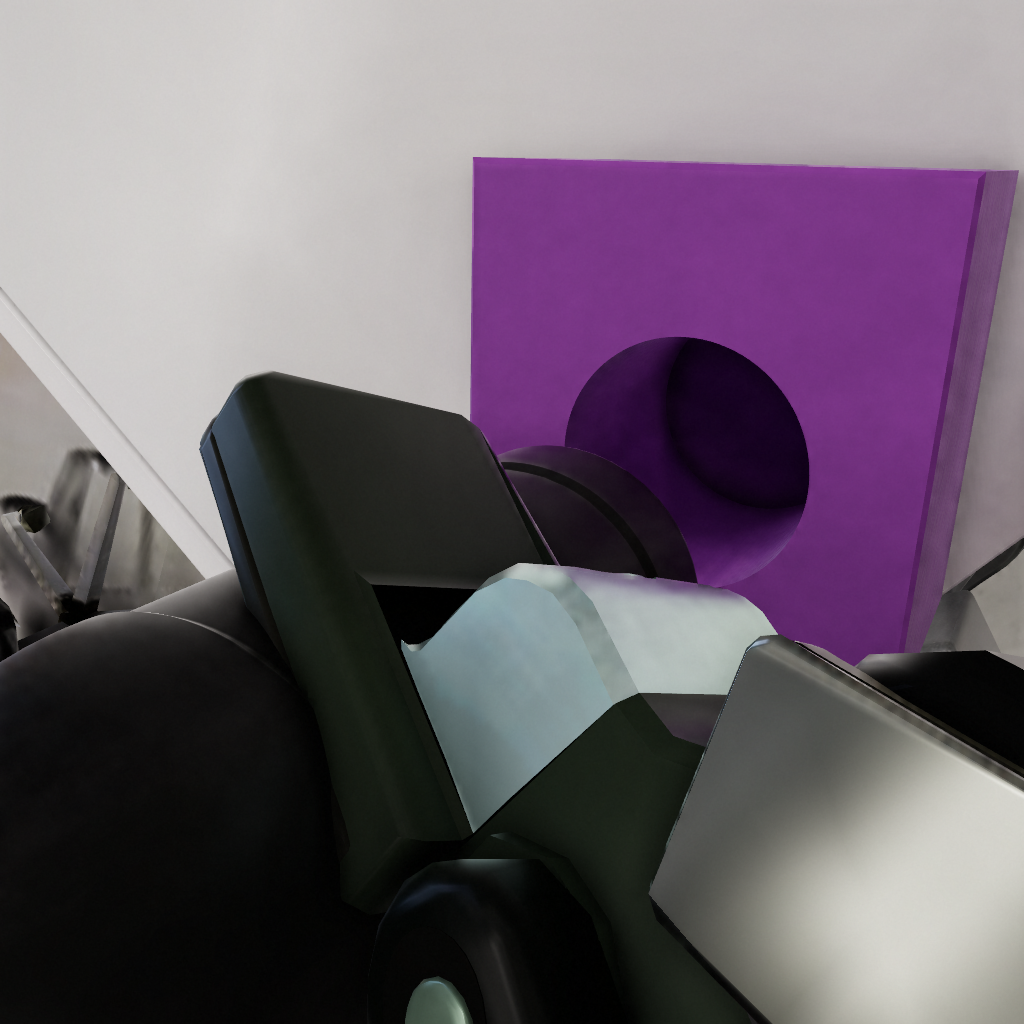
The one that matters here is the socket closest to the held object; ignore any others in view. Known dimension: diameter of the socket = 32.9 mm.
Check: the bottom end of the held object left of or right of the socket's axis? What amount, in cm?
left, 0.4 cm

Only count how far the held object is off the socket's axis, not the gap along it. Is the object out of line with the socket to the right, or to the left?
left

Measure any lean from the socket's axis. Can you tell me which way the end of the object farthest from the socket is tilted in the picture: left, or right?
Right

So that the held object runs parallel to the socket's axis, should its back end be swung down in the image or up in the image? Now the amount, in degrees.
down, 3 degrees

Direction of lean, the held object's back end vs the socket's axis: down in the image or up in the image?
up

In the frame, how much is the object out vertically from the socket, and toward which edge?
8 mm, toward the bottom edge
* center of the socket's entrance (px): [679, 467]
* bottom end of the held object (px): [564, 584]
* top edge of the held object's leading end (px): [570, 444]
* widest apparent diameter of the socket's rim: 259 px
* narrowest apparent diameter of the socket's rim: 236 px
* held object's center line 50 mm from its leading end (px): [270, 802]
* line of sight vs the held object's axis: 30 degrees
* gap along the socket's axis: 2.5 cm
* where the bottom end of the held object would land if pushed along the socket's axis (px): [650, 519]
